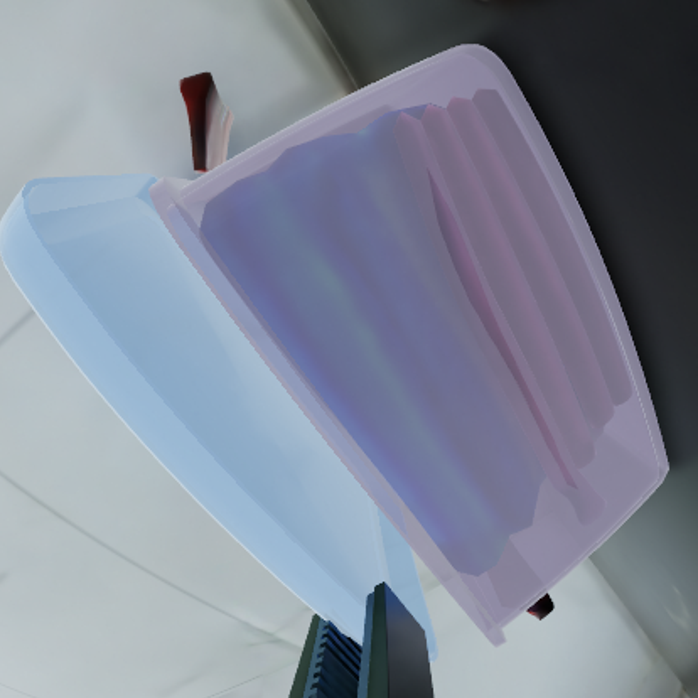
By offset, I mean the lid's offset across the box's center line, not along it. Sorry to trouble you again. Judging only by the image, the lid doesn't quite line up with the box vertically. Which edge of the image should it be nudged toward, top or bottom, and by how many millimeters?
Bottom, 17 mm

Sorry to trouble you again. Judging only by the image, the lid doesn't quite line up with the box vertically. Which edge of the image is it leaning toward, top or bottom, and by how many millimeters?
Top, 17 mm

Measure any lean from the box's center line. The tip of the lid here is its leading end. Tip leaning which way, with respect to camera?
Toward the camera.
